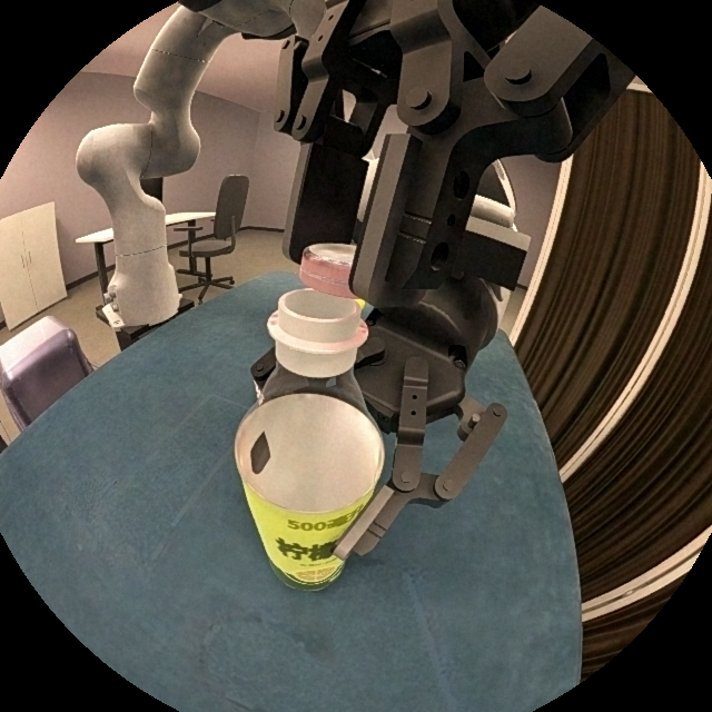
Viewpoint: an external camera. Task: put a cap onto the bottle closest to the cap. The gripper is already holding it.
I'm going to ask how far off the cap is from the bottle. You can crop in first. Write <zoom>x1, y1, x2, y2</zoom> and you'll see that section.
<zoom>220, 220, 420, 420</zoom>
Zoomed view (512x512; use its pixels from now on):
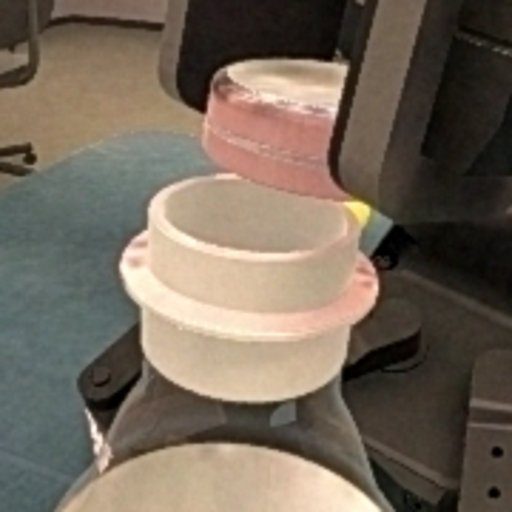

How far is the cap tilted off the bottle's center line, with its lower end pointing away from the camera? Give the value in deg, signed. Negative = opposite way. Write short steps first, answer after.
If it were straight, the cap would be seen about 73° from end-on
It's seen about 72° from end-on
Its upper end leans 73 - 72 = 1° nearer to the camera, so its lower end points further from the camera
=> 1

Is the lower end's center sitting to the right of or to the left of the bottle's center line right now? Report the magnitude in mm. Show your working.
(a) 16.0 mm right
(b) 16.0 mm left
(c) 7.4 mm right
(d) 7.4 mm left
Lower end at [328, 155], bottle at [255, 209]
Gap along the axis ≈ 7.4 mm
Pushed straight on, it lands at [319, 214]
Its miss has a component of 63.9 px to the right
Scale that way ≈ 8.58 px/mm
Offset = 63.9 / 8.58 = 7.4 mm
=> c
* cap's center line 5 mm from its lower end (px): [334, 113]
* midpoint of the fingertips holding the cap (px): [333, 88]
